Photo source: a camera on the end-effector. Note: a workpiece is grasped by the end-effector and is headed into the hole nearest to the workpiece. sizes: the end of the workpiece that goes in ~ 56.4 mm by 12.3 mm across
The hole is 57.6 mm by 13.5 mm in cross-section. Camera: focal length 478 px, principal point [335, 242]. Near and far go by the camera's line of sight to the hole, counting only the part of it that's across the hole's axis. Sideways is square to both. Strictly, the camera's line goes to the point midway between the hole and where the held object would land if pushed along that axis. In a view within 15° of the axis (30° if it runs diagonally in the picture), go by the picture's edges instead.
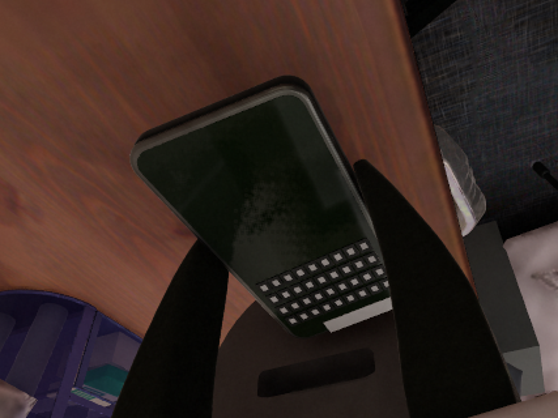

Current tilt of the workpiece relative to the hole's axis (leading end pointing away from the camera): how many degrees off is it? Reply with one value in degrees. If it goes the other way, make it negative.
-11

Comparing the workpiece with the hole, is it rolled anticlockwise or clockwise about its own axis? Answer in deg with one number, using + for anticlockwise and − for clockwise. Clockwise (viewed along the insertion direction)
+6

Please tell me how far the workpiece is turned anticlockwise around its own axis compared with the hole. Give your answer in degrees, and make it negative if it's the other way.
+6
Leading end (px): [355, 314]
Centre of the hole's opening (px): [313, 373]
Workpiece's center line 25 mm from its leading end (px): [327, 277]
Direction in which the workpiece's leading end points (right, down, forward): [0.46, 0.67, 0.58]
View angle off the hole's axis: 33°
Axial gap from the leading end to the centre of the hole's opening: 18.5 mm
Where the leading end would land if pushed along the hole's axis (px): [369, 332]
